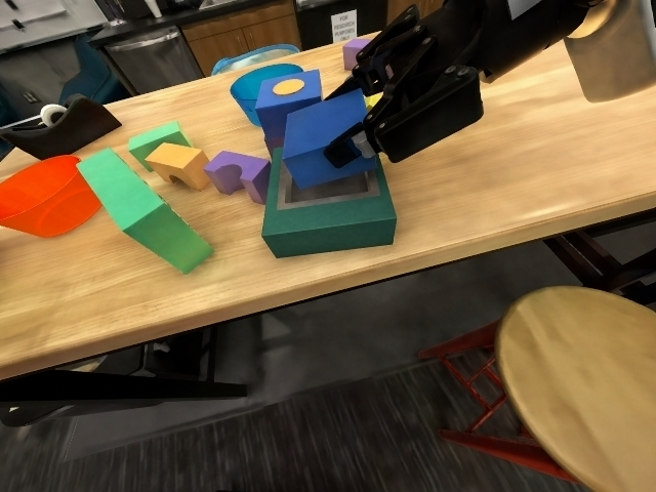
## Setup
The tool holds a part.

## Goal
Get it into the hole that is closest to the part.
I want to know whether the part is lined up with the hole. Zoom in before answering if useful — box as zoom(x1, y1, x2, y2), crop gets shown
zoom(260, 70, 430, 240)
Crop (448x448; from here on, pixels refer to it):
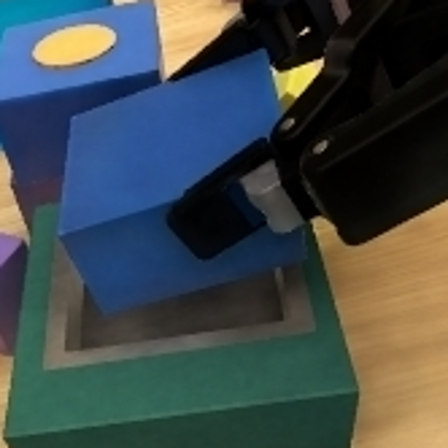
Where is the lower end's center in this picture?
[196, 226]
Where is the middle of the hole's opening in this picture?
[170, 263]
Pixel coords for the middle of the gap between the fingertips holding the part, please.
[160, 181]
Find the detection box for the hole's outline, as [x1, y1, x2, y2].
[63, 186, 293, 353]
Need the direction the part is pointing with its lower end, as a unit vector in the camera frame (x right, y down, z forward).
[0.31, 0.51, 0.80]
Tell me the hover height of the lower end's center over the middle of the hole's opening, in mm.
6.6 mm
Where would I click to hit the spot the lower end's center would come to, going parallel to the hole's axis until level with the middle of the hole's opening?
[198, 240]
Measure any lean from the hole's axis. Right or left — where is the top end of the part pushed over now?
It is pushed over to the left.
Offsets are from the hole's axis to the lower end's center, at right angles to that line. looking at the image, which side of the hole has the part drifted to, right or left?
right
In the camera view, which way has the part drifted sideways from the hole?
To the right
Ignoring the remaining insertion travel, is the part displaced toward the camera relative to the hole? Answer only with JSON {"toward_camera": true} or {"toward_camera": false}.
{"toward_camera": false}
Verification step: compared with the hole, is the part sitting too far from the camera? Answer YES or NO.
YES
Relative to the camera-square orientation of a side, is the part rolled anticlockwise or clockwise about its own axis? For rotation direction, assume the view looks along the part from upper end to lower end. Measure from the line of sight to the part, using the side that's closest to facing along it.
Clockwise
